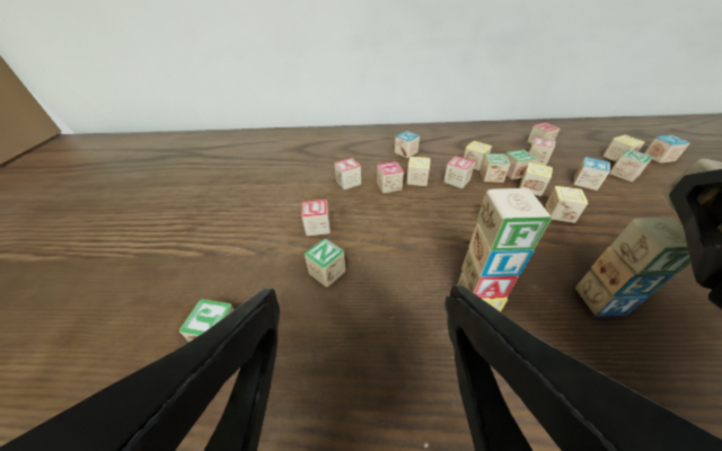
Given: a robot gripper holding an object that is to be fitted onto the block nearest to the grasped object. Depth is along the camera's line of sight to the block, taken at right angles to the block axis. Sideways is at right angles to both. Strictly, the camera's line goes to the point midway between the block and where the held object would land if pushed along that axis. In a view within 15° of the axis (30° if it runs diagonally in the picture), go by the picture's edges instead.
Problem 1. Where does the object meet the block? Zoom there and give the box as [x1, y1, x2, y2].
[592, 160, 722, 290]
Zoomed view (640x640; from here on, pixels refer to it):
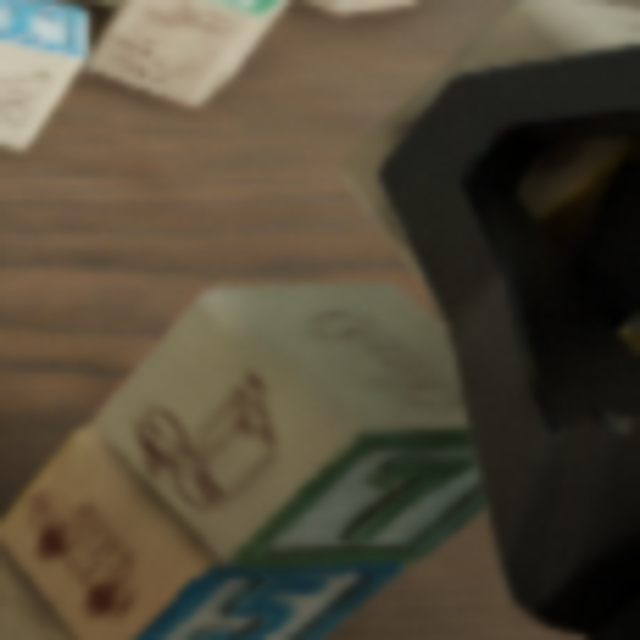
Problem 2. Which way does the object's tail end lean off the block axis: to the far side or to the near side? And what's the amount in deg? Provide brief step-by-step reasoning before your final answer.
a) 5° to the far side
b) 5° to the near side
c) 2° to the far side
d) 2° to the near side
If it were straight, the object would be seen about 64° from end-on
It's seen about 69° from end-on
Its tail end leans 69 - 64 = 5° to the far side, so its leading end points to the near side
=> a
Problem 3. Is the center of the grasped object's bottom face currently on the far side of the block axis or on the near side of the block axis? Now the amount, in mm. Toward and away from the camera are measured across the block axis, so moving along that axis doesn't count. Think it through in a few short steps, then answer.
Leading end at (504, 269), block at (382, 351)
Gap along the axis ≈ 19.7 mm
Pushed straight on, it lands at (394, 376)
Its miss has a component of 18.6 px to the near side
Scale that way ≈ 3.98 px/mm
Offset = 18.6 / 3.98 = 4.7 mm
=> 4.7 mm to the near side
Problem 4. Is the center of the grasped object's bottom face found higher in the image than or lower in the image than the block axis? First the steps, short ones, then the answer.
Leading end at (504, 269), block at (382, 351)
Gap along the axis ≈ 19.7 mm
Pushed straight on, it lands at (394, 376)
Its miss has a component of 28.2 px toward the bottom of the picture
Scale that way ≈ 9.66 px/mm
Offset = 28.2 / 9.66 = 2.9 mm
=> Lower
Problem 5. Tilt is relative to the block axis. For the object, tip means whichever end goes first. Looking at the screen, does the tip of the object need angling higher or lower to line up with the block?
Lower
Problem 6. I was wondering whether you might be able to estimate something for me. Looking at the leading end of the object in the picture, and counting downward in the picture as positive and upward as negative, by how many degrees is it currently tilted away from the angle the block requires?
-6°
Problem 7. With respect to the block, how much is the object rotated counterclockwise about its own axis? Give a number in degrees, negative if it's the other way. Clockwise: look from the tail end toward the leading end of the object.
-20
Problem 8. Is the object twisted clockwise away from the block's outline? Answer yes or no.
Yes
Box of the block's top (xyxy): [201, 278, 585, 432]
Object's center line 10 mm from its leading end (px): (578, 210)
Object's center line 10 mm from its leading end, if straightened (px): (566, 208)
